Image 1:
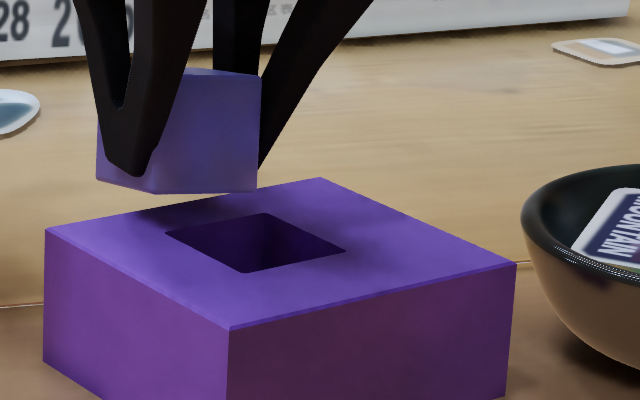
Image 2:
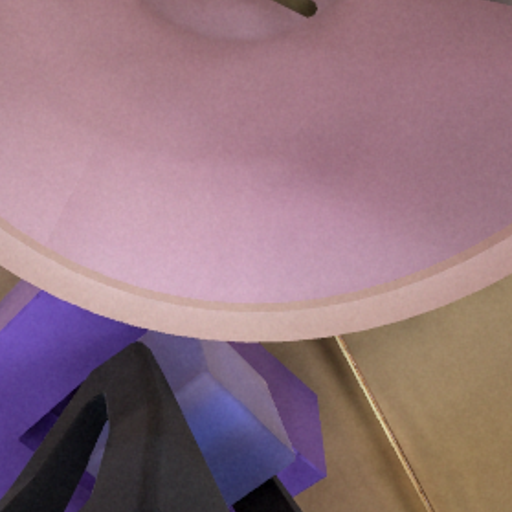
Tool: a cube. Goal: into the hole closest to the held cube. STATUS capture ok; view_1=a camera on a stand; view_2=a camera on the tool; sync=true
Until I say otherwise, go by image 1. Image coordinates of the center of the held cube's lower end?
(175, 187)
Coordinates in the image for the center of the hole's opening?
(255, 241)
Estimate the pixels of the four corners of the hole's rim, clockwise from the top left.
(162, 232), (265, 212), (348, 251), (243, 274)
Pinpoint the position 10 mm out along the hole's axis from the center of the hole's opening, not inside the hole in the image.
(257, 200)
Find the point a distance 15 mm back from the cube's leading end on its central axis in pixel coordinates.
(177, 123)
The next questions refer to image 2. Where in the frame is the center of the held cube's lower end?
(174, 382)
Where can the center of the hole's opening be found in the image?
(103, 440)
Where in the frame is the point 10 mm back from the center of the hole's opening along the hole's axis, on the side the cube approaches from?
(96, 469)
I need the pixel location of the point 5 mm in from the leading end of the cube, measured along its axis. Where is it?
(177, 395)
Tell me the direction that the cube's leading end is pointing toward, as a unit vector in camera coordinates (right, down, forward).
[-0.11, -0.52, 0.85]
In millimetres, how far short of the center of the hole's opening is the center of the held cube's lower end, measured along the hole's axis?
5.4 mm
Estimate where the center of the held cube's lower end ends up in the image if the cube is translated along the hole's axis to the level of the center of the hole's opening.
(176, 368)
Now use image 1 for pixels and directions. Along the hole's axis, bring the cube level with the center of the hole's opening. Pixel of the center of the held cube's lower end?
(174, 208)
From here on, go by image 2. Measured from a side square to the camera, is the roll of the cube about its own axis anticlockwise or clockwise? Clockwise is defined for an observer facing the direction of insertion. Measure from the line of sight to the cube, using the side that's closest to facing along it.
Anticlockwise
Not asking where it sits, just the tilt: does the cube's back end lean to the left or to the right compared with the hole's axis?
Right
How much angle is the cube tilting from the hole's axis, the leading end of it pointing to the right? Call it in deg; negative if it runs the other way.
-11.2
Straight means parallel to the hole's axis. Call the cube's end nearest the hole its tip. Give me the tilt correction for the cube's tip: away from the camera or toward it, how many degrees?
Toward the camera, 4.2°
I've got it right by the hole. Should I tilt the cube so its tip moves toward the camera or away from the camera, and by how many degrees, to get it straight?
Tip toward the camera, 4.2°
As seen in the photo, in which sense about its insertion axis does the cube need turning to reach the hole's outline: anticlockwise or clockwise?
anticlockwise
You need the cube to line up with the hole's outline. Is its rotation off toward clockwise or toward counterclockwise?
It's off toward clockwise.
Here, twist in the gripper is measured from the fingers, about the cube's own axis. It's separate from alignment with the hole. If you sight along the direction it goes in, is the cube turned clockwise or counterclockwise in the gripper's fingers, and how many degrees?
Clockwise, 1.7 degrees
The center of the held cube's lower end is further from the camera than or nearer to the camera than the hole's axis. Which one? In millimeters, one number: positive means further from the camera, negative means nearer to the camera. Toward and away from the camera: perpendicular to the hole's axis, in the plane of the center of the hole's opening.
-25.3
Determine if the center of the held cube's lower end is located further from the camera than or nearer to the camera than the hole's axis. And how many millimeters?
Nearer, 25.3 mm
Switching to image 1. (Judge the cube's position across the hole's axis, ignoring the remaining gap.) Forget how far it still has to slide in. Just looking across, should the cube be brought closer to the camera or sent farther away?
closer
